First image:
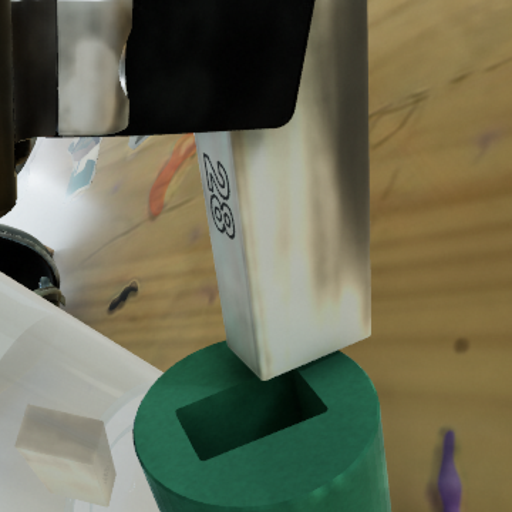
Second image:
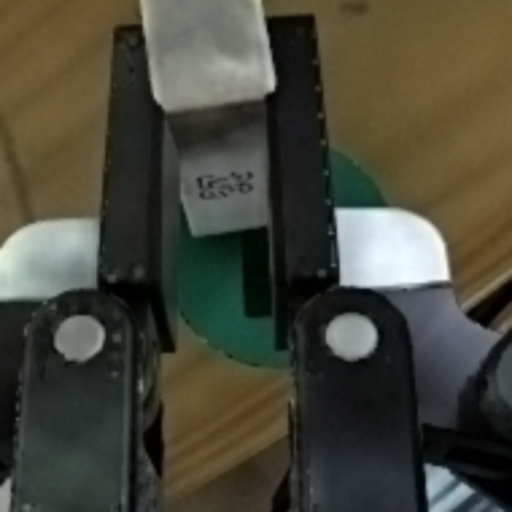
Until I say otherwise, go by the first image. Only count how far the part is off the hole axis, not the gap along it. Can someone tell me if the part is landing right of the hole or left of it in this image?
It's landing right of it.
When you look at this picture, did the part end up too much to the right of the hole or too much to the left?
right
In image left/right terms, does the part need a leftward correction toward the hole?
Yes
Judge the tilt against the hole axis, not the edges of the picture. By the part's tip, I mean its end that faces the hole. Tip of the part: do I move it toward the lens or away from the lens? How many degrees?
Away from the lens, 2.1°
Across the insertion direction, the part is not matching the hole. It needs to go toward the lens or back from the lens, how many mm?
Toward the lens, 16 mm.
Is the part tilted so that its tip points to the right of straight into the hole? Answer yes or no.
no
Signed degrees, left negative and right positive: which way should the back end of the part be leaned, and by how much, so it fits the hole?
-4.5°
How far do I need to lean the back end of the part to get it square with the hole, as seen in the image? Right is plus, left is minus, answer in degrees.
-4.5°
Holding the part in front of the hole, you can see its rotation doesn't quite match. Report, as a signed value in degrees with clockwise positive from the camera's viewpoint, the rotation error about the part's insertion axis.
-6.5 degrees
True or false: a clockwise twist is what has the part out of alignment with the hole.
False
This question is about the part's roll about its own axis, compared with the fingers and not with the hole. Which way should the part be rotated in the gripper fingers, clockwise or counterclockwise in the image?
Clockwise
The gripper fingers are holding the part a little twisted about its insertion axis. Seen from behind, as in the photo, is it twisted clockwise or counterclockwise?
Counterclockwise
